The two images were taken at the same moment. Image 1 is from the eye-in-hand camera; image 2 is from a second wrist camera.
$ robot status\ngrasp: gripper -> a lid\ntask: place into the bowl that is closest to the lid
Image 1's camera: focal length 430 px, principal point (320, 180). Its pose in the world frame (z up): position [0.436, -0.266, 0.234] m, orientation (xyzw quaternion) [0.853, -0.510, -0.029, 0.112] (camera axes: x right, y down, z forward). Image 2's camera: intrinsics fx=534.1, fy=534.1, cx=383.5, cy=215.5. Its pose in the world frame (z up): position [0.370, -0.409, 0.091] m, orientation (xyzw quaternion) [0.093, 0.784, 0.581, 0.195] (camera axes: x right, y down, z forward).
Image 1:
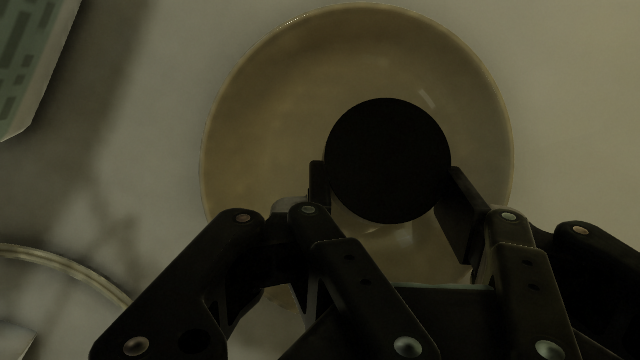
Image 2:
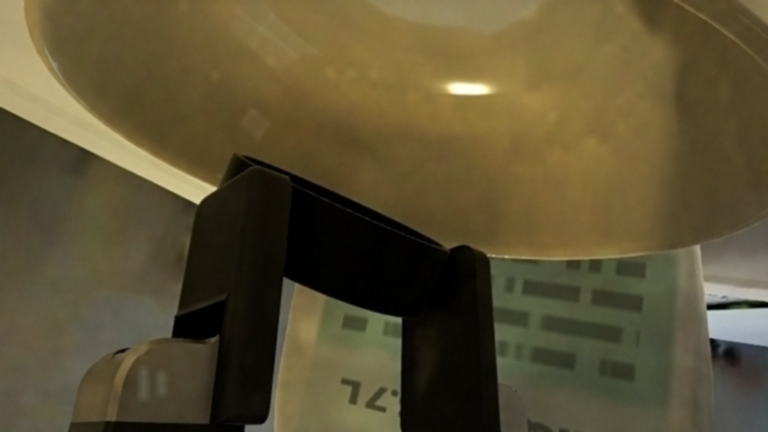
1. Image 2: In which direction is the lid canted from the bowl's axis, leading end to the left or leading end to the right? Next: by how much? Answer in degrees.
Right, 12 degrees
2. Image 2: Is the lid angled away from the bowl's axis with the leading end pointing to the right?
Yes
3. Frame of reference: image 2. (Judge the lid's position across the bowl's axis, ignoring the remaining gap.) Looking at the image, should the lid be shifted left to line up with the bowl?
No
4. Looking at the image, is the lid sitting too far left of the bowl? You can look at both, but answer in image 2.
Yes
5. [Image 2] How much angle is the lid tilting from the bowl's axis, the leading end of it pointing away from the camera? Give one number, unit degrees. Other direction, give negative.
-17
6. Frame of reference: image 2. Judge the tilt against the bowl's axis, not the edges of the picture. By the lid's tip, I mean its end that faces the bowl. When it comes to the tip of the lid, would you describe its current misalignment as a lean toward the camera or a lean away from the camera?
Toward
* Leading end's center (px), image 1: (380, 166)
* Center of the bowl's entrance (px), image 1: (360, 176)
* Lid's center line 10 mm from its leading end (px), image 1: (385, 161)
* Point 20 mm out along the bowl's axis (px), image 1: (368, 187)
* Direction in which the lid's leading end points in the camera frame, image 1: [-0.08, 0.14, 0.99]
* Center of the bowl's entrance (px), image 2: (394, 169)
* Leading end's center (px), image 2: (344, 201)
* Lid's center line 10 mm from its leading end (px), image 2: (325, 244)
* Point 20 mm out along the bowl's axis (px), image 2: (375, 260)
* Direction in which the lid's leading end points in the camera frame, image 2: [0.42, -0.91, -0.04]
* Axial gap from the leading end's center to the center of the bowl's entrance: 9 mm
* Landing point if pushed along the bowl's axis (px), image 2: (353, 162)
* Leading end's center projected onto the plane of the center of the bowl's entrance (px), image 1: (376, 162)
